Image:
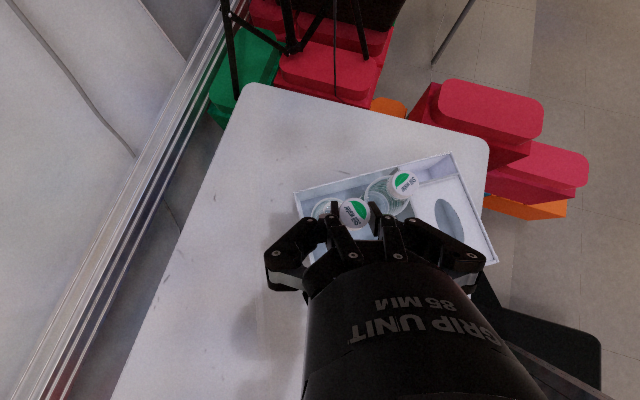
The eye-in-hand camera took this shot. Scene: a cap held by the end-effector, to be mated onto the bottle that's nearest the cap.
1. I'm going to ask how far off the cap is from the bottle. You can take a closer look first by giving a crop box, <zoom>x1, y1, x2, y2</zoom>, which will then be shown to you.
<zoom>310, 150, 420, 260</zoom>
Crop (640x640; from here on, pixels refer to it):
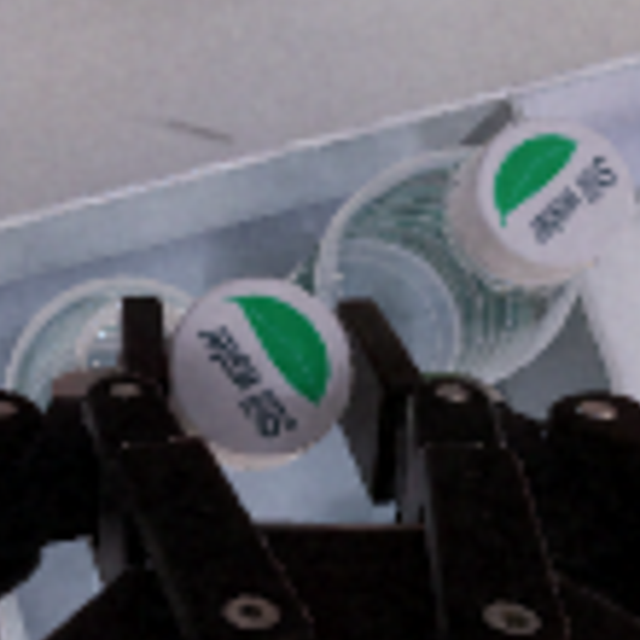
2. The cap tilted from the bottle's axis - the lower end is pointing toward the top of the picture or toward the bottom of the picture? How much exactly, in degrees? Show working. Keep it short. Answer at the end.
Lower end at x=248, y=380
10 mm back along its center line: x=256, y=370
If it were straight, that would be at x=257, y=373
The difference has a component of 2.5 px toward the top of the picture
At about 5.67 px/mm, that's 2.5 / 5.67 = 0.4 mm
Its back end leans asin(0.4 / 10) = 2° that way, so its lower end points toward the bottom of the picture
Answer: Down, 2°
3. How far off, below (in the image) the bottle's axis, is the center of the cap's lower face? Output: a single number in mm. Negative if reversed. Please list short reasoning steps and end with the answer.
Lower end at x=248, y=380, bottle at x=139, y=357
Gap along the axis ≈ 13.3 mm
Pushed straight on, it lands at x=237, y=388
Its miss has a component of 30.9 px toward the bottom of the picture
Scale that way ≈ 5.07 px/mm
Offset = 30.9 / 5.07 = 6.1 mm
Answer: 6.1
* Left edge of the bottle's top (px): x=74, y=357
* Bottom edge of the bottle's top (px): x=140, y=423
